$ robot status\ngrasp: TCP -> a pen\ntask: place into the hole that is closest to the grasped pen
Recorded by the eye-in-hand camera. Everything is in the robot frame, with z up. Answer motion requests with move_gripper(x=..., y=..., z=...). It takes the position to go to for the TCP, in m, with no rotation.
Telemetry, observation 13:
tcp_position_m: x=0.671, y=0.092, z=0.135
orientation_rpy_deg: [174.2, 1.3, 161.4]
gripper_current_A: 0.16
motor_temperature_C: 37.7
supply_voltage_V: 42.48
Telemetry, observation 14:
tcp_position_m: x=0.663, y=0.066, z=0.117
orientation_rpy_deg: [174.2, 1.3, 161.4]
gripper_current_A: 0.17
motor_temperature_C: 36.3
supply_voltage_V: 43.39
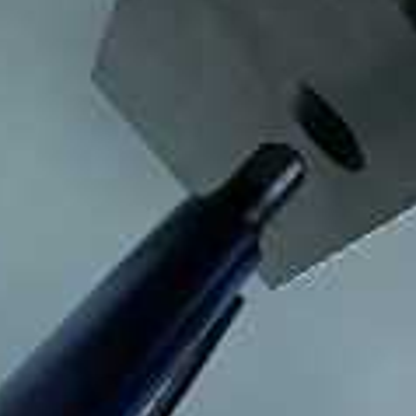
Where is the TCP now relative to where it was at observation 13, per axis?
x=-0.008, y=-0.026, z=-0.018
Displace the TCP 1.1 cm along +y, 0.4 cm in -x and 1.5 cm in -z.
move_gripper(x=0.659, y=0.077, z=0.102)
